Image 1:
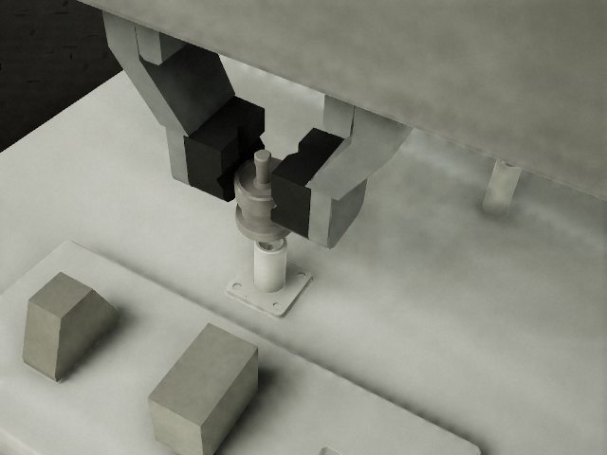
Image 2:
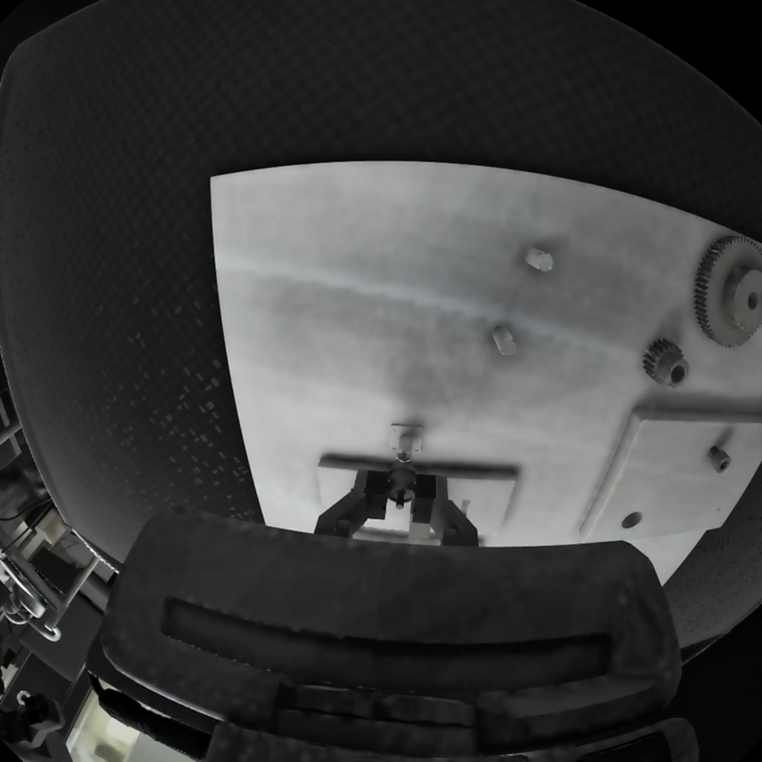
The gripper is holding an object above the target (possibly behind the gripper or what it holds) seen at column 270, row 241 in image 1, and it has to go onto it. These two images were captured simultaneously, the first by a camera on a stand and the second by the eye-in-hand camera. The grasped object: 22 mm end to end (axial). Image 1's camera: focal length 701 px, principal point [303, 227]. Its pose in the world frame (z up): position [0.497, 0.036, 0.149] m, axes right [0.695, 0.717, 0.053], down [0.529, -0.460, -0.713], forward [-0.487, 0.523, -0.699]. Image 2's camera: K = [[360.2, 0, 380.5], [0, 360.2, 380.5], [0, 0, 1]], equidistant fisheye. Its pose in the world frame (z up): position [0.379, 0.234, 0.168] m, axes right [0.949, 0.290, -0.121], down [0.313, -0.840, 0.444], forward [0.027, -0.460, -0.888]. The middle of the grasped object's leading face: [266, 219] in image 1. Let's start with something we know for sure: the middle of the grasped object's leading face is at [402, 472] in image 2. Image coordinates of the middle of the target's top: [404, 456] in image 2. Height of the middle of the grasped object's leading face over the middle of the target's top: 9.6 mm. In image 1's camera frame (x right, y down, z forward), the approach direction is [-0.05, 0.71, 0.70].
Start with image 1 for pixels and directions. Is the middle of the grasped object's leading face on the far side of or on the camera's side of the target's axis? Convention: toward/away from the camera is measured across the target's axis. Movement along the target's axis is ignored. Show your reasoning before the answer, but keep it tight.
Image 1: leading end at [266, 219], target at [270, 241]
Image 2: leading end at [402, 472], target at [404, 456]
Let g be the gap along the axis, d the offset away from image 1's camera, and s the offset to the right in image 1
s ≈ -1.2 mm
In image 1 it looks 5.2 mm out along the axis: 0.7 g + 0.71 d = 5.2
In image 2 it looks 7.8 mm out along the axis: 0.62 g - 0.66 d - 0.42 s = 7.8
Solving: g = 9.5 mm, d = -2.1 mm
=> Camera's side

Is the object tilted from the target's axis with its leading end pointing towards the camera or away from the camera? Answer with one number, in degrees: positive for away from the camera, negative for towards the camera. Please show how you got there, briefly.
If it were straight, the object would be seen about 46° from end-on
It's seen about 40° from end-on
Its tail end leans 46 - 40 = 6° towards the camera, so its leading end points away from the camera
=> 6

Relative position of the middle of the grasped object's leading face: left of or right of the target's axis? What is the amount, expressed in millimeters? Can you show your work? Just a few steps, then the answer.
Leading end at [266, 219], target at [270, 241]
Gap along the axis ≈ 9.6 mm
Pushed straight on, it lands at [265, 246]
Its miss has a component of 4.6 px left
Scale that way ≈ 3.99 px/mm
Offset = 4.6 / 3.99 = 1.2 mm
=> 1.2 mm left
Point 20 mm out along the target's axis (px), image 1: [272, 181]
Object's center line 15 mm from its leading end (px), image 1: [264, 176]
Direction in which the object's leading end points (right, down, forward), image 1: [0.00, 0.63, 0.78]
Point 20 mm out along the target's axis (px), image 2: [401, 482]
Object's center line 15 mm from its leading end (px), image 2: [400, 495]
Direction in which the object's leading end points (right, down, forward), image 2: [0.11, -0.55, 0.83]
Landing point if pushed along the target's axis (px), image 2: [404, 460]

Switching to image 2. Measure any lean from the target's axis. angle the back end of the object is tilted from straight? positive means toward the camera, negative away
-7°

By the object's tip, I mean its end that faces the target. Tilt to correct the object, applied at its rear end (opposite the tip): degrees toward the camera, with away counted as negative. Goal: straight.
7°
